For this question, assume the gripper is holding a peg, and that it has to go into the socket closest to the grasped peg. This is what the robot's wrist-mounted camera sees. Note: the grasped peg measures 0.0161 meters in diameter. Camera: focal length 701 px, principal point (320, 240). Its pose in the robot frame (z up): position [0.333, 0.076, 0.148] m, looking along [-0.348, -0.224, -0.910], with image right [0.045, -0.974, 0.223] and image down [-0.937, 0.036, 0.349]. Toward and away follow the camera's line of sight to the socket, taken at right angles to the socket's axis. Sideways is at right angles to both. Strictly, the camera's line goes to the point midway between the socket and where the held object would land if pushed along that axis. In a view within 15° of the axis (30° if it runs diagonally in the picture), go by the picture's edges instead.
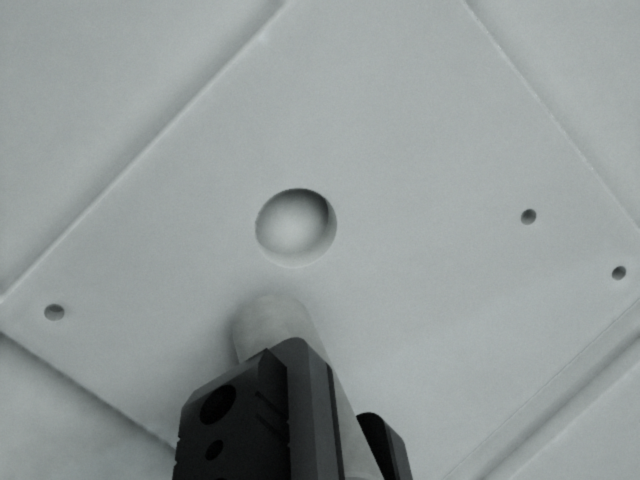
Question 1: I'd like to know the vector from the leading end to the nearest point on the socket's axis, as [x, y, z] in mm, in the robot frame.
[17.8, -6.2, 0.0]

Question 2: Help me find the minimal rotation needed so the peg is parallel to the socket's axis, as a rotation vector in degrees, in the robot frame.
[-2, 5, 0]

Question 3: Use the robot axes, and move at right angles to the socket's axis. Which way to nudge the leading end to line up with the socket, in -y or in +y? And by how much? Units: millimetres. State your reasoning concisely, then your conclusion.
Move right ≈ 12.7 mm, along [0.40, -0.92, 0.00]
Move away from the camera ≈ -14.0 mm, along [-0.92, -0.40, 0.00]
y: 12.7 × -0.92 + -14.0 × -0.4 = -6.1 mm
So: -y, 6.1 mm

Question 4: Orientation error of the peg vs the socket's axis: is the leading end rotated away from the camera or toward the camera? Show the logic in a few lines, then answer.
If it were straight, the peg would be seen about 29° from end-on
It's seen about 35° from end-on
Its tail end leans 35 - 29 = 6° away from the camera, so its leading end points toward the camera
So: Toward

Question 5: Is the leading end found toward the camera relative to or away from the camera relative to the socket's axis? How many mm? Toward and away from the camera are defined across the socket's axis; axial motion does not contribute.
Away, 14.0 mm

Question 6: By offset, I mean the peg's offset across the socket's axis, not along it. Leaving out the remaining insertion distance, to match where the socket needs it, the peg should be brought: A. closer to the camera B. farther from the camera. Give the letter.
A

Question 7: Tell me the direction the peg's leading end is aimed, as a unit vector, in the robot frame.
[0.09, 0.03, -1.00]

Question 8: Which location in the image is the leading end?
(271, 327)

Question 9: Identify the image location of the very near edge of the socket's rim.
(280, 192)

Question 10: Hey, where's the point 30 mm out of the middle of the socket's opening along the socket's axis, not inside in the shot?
(330, 288)

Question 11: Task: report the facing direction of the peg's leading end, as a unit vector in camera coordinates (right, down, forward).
[-0.25, -0.43, 0.87]

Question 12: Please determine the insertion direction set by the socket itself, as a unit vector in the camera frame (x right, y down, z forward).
[-0.22, -0.35, 0.91]

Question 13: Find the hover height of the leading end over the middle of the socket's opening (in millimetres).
8.9 mm

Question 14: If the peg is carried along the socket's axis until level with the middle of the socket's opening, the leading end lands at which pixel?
(265, 308)

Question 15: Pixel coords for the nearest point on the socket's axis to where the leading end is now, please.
(305, 244)
